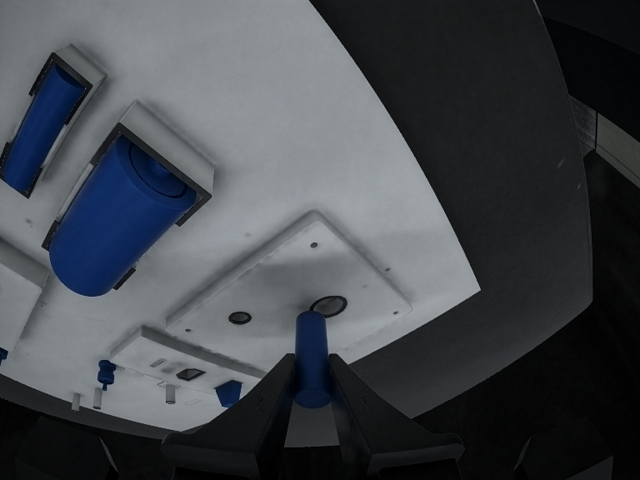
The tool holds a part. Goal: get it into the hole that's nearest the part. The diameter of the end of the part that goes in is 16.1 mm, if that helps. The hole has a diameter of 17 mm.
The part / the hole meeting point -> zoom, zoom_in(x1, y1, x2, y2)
zoom_in(220, 260, 390, 430)
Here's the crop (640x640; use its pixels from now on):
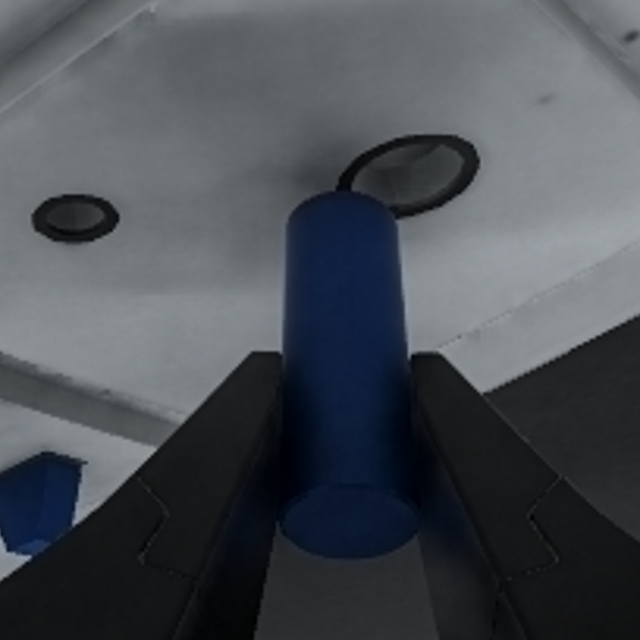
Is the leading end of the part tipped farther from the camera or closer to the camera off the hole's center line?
Farther
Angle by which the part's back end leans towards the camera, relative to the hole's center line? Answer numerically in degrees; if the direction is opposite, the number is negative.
17
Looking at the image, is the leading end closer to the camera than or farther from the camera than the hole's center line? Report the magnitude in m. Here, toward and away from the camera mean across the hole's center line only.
Closer, 0.004 m
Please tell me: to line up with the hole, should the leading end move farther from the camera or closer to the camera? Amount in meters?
Farther, 0.004 m
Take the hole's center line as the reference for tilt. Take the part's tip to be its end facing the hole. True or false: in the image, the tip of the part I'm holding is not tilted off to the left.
True
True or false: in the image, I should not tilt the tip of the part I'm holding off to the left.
False
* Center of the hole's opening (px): (408, 178)
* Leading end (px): (341, 230)
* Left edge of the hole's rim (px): (352, 192)
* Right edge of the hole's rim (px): (464, 163)
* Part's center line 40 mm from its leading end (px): (347, 457)
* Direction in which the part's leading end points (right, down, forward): [-0.04, -0.48, 0.88]
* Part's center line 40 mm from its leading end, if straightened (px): (405, 490)
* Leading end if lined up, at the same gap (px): (421, 225)
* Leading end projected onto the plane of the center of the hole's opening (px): (330, 182)
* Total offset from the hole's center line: 0.012 m
